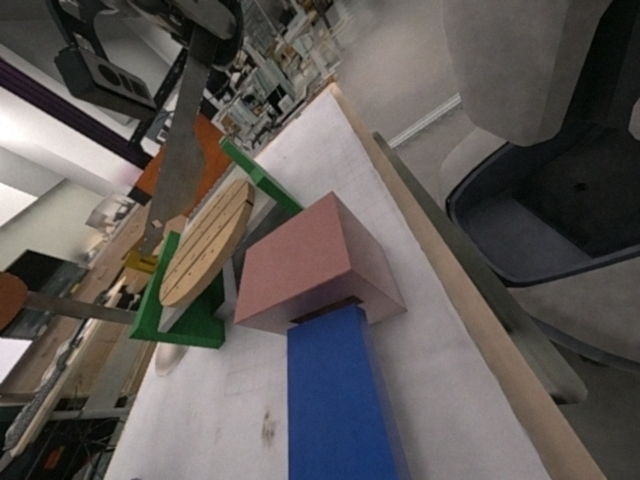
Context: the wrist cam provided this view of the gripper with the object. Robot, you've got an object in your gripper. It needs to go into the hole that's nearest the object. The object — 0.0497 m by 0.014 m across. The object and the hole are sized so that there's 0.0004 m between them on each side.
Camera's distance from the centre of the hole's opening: 13.2 cm
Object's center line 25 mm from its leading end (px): (330, 367)
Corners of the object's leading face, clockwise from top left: (286, 329), (354, 303), (365, 309), (300, 333)

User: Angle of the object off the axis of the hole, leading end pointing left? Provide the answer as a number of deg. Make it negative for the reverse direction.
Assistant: 1.1

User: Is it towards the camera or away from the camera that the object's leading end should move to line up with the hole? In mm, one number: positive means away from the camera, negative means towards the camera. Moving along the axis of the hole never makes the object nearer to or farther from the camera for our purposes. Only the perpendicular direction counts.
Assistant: -0.8
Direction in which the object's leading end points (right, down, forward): [-0.12, -0.74, 0.66]

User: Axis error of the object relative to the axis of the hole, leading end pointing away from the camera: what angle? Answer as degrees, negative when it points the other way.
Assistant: 0.5
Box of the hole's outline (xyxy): [287, 294, 365, 325]
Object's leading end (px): (324, 319)
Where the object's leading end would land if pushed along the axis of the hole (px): (323, 312)
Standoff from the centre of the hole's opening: 4.3 mm
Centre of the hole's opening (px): (324, 312)
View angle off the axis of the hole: 69.5°
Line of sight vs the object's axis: 70.8°
